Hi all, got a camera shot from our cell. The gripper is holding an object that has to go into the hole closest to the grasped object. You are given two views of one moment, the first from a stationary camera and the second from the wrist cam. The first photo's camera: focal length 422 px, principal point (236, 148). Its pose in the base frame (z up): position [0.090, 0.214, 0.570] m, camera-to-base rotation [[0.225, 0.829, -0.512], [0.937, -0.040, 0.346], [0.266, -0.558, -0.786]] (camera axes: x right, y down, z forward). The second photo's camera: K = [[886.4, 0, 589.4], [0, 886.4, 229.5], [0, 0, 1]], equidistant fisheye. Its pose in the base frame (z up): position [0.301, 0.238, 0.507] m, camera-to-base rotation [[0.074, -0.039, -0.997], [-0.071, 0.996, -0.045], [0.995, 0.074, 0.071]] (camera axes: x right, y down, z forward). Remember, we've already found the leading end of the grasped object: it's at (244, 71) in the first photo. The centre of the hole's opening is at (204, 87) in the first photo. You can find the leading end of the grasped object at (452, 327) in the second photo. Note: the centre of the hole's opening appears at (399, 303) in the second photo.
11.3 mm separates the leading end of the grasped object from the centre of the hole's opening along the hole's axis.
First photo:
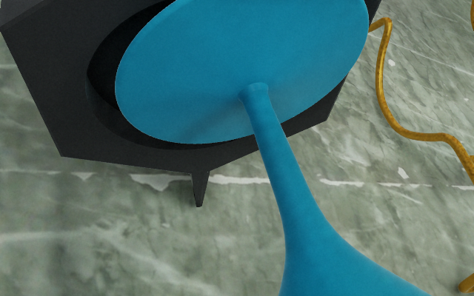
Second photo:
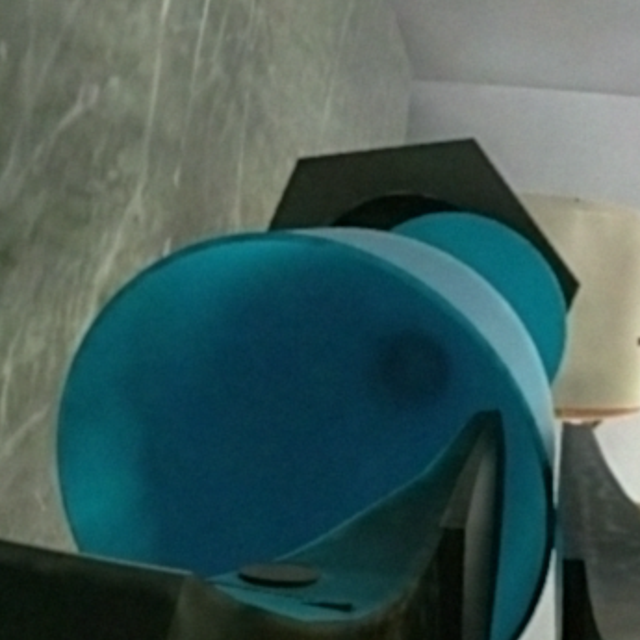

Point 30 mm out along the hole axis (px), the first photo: (223, 160)
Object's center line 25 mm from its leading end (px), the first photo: (272, 143)
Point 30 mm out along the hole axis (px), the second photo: (386, 307)
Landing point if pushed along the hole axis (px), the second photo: (455, 325)
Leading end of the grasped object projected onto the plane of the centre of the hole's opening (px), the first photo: (236, 45)
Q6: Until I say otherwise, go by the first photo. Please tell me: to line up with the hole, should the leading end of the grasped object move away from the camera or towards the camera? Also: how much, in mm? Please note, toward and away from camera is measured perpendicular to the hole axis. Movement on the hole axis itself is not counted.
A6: 15.4 mm away
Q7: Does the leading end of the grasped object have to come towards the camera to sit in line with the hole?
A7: No
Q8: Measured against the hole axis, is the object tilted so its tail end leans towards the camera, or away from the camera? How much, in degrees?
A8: 6° away
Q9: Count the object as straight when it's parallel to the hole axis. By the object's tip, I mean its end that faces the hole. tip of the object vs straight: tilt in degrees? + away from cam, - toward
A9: -6°
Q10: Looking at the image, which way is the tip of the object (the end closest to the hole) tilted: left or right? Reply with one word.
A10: left
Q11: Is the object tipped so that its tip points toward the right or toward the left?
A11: Its tip points toward the left.
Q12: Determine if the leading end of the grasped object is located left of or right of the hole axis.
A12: Right
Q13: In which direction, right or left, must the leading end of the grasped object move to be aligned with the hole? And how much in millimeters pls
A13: 13.6 mm left
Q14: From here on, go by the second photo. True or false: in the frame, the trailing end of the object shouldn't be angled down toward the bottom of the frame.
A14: True
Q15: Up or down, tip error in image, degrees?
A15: Up 6°
